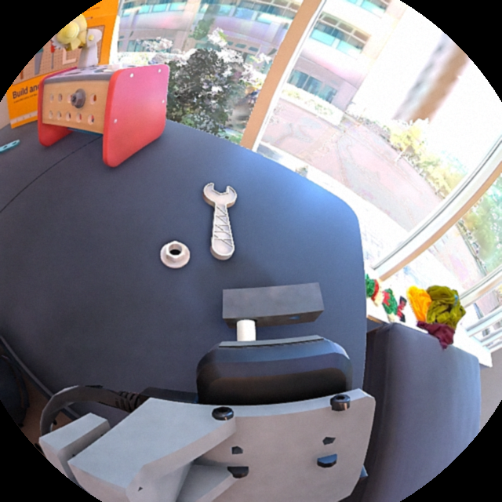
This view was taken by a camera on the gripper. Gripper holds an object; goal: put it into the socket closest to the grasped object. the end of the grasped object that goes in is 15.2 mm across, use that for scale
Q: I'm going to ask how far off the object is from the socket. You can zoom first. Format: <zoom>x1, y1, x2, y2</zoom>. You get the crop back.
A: <zoom>200, 280, 300, 380</zoom>
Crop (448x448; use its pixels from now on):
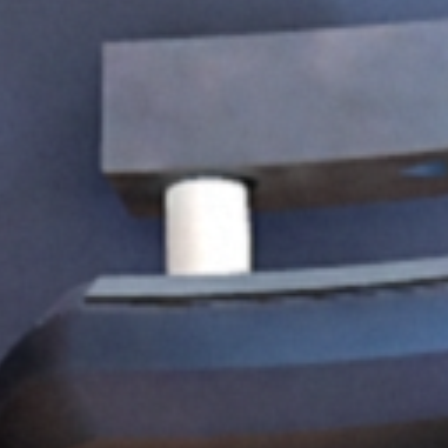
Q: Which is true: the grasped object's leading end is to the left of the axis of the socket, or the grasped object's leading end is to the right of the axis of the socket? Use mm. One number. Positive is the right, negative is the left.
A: -2.2
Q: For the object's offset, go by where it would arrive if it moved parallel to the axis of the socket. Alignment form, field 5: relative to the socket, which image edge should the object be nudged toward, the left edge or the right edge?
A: Right edge
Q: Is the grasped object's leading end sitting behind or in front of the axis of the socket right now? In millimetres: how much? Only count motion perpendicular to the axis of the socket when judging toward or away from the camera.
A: Unclear from this view: somewhere between 12.0 mm in front and 1.0 mm in front. I'd look again from closer, or from another side.
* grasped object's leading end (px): (206, 188)
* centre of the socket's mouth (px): (217, 186)
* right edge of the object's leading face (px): (246, 186)
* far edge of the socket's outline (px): (217, 196)
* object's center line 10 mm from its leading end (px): (207, 238)
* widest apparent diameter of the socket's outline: 84 px
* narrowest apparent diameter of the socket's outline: 22 px
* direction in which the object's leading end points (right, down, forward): [-0.04, -0.82, 0.58]
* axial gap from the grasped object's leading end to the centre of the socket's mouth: 1.7 mm
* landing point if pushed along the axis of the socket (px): (205, 179)
